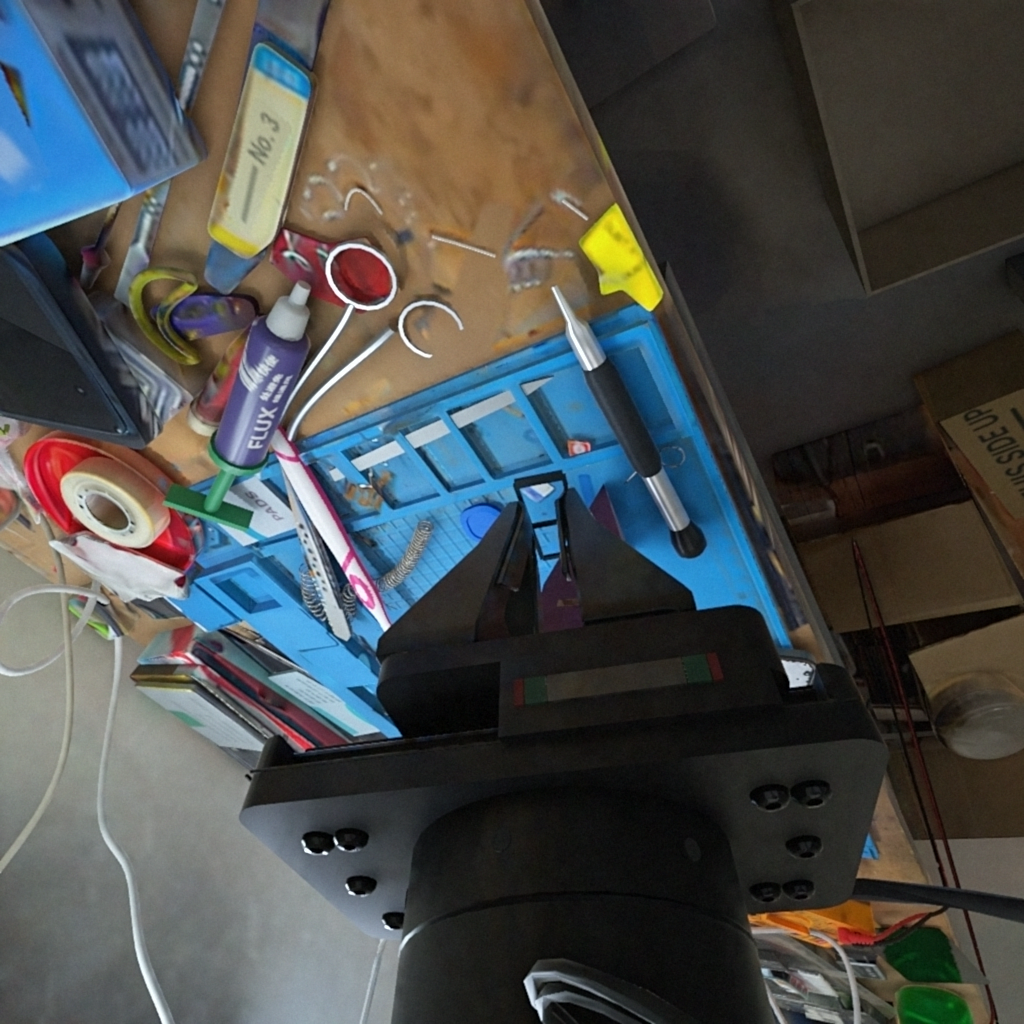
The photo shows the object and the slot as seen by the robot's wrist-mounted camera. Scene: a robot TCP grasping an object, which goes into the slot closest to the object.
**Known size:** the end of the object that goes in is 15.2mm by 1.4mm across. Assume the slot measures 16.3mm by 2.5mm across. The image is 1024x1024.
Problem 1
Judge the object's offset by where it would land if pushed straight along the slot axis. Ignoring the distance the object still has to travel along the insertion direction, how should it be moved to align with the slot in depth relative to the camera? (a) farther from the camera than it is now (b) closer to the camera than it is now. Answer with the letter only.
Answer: a

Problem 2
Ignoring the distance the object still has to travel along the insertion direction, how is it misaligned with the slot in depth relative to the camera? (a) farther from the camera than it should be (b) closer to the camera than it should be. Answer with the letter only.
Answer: b

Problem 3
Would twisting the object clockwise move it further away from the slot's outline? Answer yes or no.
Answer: No

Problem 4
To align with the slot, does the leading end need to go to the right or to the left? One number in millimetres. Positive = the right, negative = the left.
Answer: -0.3

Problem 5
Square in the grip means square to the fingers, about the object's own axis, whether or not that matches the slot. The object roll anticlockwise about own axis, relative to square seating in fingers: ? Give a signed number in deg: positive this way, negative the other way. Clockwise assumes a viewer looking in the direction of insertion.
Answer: -1

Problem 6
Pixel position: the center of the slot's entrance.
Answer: (582, 601)

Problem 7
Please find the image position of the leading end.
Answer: (561, 556)

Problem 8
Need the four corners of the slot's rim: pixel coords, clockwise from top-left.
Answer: (561, 600), (605, 597), (604, 602), (560, 605)

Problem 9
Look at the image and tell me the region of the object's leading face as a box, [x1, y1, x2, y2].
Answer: [540, 551, 583, 561]

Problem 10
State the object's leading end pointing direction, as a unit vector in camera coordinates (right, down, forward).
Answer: [0.25, 0.76, 0.59]

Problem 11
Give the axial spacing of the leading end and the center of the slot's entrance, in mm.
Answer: 27.5 mm

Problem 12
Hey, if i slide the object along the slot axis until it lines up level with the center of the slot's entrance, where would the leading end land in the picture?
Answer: (587, 609)
